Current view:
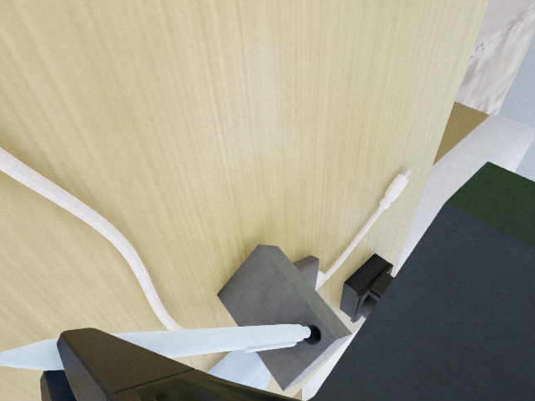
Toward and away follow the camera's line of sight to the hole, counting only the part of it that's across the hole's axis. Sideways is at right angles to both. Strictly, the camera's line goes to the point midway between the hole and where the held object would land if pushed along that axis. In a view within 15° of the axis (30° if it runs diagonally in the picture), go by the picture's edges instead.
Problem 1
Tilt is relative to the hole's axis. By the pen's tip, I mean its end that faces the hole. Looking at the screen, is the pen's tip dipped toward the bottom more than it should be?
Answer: Yes

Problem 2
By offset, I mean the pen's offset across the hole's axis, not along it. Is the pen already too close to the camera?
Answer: No

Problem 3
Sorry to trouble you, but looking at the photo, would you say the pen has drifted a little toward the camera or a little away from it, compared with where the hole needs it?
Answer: away

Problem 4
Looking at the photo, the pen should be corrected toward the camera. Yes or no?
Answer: Yes

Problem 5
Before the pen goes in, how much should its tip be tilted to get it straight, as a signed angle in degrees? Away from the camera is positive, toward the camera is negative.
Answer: +4°

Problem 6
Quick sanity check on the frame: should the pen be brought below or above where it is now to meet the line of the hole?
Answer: Below

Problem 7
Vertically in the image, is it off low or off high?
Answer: High
